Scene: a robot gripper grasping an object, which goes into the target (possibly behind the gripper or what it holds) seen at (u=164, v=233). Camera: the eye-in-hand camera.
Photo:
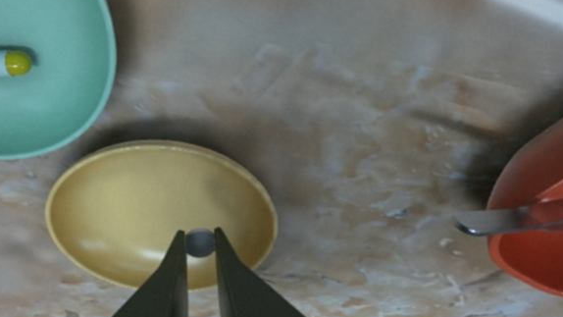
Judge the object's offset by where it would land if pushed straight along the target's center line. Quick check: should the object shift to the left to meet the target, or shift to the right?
It should shift to the left.
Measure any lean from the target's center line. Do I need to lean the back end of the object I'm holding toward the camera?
No.
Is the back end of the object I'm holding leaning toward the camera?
Yes.
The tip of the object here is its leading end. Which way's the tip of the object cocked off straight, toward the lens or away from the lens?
Away
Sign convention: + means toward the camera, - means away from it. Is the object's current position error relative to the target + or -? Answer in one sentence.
The error is +.
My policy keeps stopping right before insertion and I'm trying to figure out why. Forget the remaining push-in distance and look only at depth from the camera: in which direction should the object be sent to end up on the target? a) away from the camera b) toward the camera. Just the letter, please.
a
